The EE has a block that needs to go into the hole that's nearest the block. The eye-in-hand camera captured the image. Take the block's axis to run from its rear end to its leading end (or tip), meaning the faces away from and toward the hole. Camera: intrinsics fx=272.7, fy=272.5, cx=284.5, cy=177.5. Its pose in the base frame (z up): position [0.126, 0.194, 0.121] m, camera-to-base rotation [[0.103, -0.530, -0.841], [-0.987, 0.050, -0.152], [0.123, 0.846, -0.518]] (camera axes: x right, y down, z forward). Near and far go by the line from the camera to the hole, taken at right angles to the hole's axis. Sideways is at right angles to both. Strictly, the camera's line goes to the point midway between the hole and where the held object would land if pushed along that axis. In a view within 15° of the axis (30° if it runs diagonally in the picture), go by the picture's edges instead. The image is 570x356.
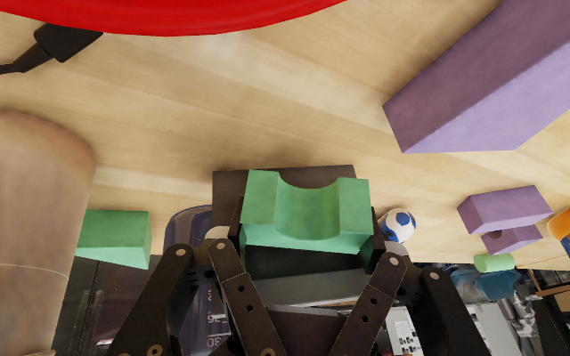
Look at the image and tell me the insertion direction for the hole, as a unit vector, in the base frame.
[-1.00, 0.00, 0.00]
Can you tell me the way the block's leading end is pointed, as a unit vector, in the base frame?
[-1.00, -0.07, 0.01]
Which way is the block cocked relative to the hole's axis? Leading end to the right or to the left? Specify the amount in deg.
Right, 4°
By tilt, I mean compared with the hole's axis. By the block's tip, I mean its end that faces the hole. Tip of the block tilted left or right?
Right
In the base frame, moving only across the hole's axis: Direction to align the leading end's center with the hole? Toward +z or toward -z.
+z
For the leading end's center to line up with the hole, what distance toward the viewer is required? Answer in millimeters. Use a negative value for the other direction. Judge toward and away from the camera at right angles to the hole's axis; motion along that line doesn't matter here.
11.0
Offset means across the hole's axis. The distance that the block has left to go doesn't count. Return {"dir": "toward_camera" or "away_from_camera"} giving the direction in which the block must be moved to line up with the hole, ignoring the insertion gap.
{"dir": "toward_camera"}
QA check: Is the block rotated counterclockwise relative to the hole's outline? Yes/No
No
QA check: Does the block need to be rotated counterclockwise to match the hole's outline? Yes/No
Yes
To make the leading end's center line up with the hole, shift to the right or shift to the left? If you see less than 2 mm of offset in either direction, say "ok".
Right
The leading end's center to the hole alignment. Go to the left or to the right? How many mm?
Right, 5.0 mm
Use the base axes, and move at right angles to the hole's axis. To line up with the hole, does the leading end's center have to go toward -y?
No
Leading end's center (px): [302, 223]
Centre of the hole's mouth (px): [301, 243]
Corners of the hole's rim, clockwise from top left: [242, 220], [348, 211], [363, 268], [245, 281]
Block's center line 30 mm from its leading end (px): [306, 204]
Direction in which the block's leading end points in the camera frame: [-0.03, 0.53, 0.85]
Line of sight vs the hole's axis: 21°
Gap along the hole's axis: 5.7 mm
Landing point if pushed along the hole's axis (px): [301, 226]
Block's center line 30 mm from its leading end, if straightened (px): [310, 204]
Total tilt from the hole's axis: 4°
